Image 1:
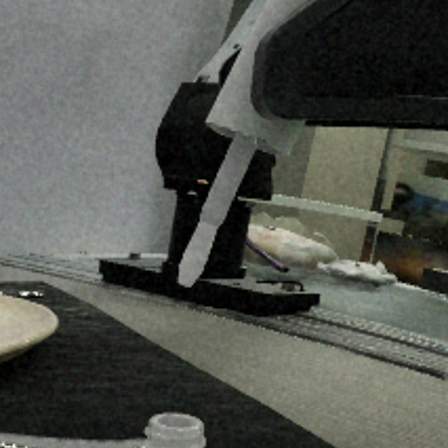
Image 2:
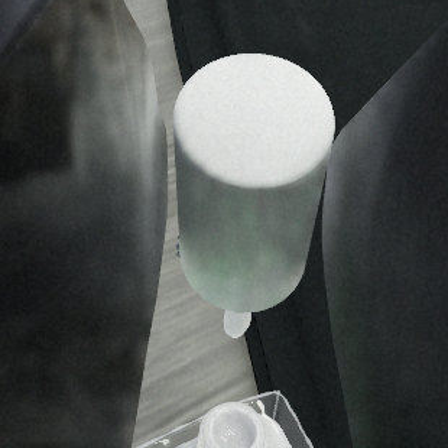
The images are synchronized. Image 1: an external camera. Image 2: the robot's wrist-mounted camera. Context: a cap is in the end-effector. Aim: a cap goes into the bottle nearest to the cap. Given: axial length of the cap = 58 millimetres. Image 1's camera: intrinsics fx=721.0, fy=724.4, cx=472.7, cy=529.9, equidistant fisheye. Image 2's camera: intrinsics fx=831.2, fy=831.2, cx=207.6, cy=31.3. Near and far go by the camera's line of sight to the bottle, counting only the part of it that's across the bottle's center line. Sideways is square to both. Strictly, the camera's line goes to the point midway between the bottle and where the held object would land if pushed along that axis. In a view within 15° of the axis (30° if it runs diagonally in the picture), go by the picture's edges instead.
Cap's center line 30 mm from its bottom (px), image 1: (253,124)
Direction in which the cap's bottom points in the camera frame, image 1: [-0.42, 0.87, 0.25]

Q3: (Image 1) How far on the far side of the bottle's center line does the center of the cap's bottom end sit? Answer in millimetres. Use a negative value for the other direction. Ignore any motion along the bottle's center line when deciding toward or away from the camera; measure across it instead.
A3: -2.0

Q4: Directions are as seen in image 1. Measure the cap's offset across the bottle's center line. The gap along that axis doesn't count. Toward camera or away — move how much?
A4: 2.0 mm away from the camera.
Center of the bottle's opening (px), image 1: (176,420)
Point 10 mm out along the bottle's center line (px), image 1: (181,368)
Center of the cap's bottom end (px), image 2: (236,330)
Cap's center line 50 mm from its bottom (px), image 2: (250,154)
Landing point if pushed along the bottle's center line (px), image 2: (225,418)
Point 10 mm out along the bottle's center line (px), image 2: (239,397)
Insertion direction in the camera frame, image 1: [-0.22, 0.90, 0.38]
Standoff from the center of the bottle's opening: 25.2 mm
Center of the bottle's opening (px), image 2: (234,430)
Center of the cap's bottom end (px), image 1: (184,285)
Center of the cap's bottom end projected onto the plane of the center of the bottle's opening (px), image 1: (168,423)

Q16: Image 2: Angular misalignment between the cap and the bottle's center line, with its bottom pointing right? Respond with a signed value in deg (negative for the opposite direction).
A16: +0.7
